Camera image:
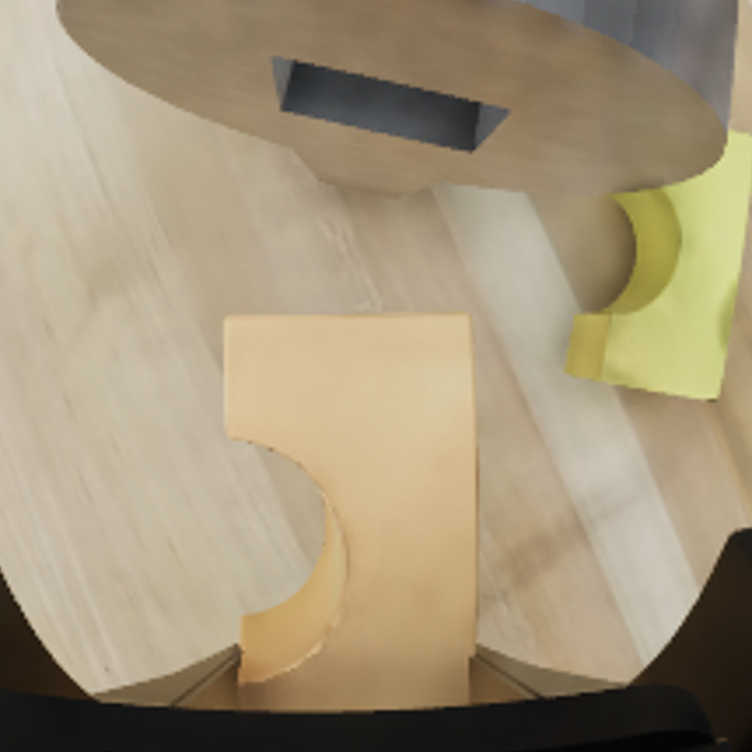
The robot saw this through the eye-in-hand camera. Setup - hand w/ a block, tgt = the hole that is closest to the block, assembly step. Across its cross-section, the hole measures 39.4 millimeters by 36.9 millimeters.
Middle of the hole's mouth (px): (383, 110)
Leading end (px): (339, 315)
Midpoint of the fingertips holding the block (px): (346, 661)
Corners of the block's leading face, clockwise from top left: (222, 314), (474, 310), (427, 314), (229, 316)
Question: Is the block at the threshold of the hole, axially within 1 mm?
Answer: No
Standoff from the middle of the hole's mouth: 37.0 mm
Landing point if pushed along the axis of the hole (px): (385, 109)
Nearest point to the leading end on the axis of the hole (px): (338, 314)
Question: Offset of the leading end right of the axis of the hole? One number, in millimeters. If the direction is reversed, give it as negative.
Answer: 0.3
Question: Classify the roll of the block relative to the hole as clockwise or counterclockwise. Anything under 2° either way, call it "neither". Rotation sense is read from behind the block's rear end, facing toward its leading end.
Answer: Clockwise
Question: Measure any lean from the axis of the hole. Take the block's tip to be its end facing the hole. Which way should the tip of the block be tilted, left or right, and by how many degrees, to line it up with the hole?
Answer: Right, 13 degrees
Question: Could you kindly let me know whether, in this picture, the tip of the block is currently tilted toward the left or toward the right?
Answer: The tip is tilted toward the left.
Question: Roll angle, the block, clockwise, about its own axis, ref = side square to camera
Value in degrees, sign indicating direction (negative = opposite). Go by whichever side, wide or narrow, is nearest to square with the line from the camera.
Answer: 6
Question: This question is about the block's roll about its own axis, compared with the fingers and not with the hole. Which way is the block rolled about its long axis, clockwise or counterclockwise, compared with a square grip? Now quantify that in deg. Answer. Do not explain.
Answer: Clockwise, 6°
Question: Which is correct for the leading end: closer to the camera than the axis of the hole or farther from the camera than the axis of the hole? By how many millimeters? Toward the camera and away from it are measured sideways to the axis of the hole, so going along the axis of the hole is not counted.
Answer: Can't tell exactly from this view: somewhere between 9.0 mm closer and 2.0 mm farther. I'd look again from closer, or from another side.
